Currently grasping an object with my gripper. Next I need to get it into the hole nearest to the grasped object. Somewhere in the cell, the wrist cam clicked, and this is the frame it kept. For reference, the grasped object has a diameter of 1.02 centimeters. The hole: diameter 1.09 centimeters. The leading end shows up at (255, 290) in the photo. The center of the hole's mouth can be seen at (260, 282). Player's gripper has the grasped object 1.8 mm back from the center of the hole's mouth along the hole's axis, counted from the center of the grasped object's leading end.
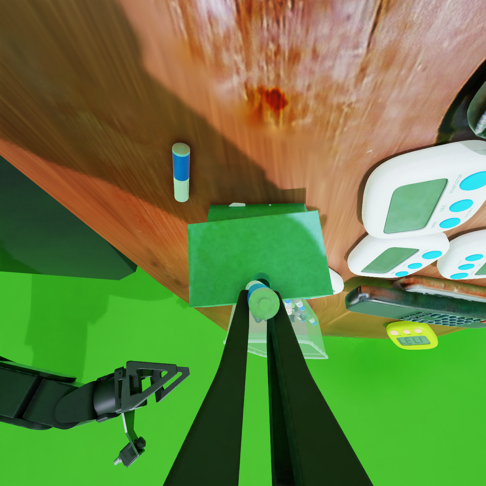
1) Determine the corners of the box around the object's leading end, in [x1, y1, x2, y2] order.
[245, 280, 265, 300]
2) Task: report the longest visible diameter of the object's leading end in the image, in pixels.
20
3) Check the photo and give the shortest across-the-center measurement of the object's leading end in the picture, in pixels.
20
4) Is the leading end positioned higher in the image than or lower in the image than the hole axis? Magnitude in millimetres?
4.0 mm lower
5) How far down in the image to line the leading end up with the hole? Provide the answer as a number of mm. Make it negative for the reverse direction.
-4.0
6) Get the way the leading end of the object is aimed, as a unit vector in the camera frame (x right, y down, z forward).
[-0.01, 0.10, 0.99]
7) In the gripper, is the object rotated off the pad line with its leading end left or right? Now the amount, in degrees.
1° left
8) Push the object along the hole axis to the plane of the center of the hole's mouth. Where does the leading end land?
(255, 290)
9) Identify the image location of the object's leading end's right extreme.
(265, 290)
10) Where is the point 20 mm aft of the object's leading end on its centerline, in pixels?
(258, 295)
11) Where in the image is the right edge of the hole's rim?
(271, 282)
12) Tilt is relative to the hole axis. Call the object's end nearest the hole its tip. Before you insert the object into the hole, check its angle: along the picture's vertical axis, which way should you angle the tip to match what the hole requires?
Down
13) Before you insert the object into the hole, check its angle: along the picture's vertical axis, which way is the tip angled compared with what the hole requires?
Up
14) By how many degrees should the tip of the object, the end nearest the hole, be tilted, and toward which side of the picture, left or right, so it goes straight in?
6° to the right
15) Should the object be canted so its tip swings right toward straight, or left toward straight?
Right
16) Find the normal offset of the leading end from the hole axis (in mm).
5.0
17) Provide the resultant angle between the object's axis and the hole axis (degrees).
11
